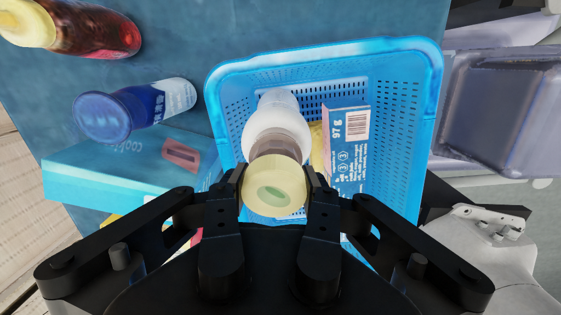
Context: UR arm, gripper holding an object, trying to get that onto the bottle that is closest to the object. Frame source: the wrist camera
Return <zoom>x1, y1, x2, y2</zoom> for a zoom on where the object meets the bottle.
<zoom>240, 140, 340, 240</zoom>
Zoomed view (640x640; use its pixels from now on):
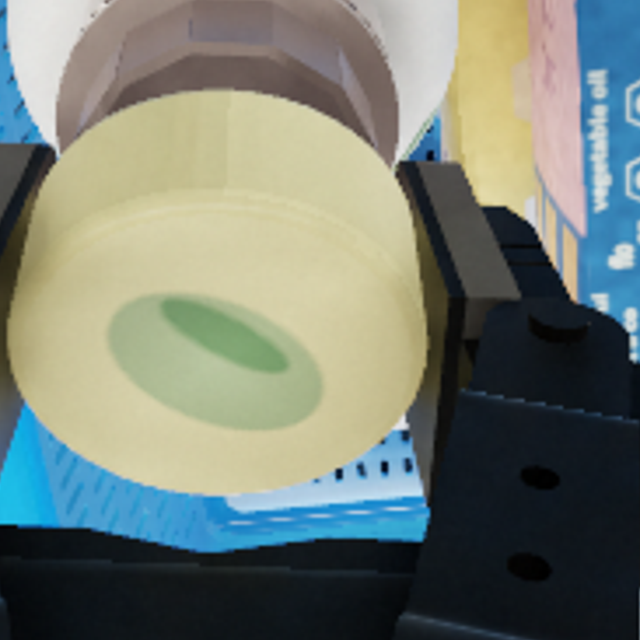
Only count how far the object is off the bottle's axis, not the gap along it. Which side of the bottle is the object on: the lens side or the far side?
the far side
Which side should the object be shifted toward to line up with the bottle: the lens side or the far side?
the lens side
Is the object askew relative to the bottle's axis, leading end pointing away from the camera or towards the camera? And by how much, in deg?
Towards, 11 deg
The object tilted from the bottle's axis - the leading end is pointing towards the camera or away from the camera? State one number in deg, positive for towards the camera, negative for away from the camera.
11
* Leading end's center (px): [222, 240]
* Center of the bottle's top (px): [225, 184]
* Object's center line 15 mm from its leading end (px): [218, 342]
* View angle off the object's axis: 41 deg
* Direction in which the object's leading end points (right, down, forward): [0.01, -0.58, 0.82]
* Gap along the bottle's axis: 9 mm
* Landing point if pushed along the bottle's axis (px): [224, 201]
